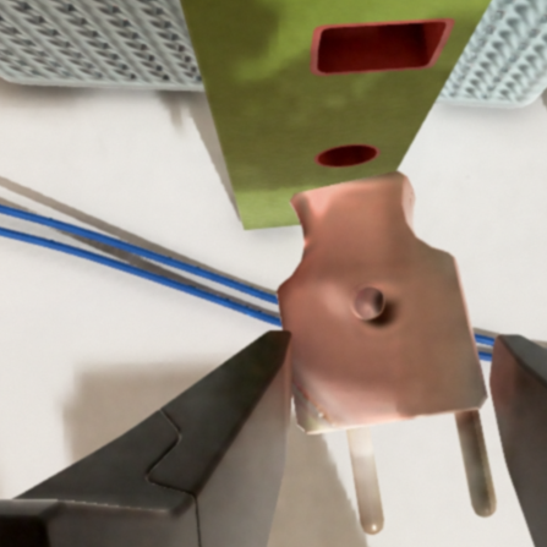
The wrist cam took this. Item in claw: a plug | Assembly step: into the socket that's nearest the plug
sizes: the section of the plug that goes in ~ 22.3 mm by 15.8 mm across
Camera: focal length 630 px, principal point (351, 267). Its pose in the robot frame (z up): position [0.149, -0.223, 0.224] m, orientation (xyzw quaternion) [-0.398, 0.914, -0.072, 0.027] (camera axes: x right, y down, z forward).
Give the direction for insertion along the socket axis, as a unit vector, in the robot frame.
[0.81, -0.59, 0.00]

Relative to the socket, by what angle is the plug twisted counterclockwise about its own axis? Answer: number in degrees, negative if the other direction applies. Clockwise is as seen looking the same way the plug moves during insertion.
18

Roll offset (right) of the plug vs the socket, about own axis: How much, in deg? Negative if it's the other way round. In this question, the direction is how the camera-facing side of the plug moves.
-18

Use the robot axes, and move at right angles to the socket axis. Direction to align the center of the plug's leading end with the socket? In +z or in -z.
+z

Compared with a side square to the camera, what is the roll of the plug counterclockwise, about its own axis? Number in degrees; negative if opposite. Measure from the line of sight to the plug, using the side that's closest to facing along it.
9

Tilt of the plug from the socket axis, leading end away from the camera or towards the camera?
away

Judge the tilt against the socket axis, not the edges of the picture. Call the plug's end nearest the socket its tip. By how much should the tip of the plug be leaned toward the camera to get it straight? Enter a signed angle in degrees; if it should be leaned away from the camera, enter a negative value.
7°

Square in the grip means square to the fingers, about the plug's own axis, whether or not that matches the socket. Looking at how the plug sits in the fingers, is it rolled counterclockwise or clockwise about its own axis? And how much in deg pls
counterclockwise, 14°

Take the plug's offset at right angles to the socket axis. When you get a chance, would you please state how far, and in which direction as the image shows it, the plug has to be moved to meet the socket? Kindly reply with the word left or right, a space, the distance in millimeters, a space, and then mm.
right 8 mm

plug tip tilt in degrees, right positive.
-2

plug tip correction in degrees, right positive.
2

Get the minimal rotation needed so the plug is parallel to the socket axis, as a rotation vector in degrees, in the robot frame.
[-4, -6, -1]

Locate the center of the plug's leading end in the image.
(353, 192)

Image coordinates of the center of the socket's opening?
(378, 48)

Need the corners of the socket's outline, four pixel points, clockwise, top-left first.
(320, 28), (449, 21), (428, 66), (315, 73)

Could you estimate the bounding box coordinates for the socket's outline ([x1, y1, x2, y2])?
[315, 21, 449, 73]

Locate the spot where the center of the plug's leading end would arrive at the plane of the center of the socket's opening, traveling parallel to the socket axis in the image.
(336, 55)

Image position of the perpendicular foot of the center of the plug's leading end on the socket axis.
(397, 186)
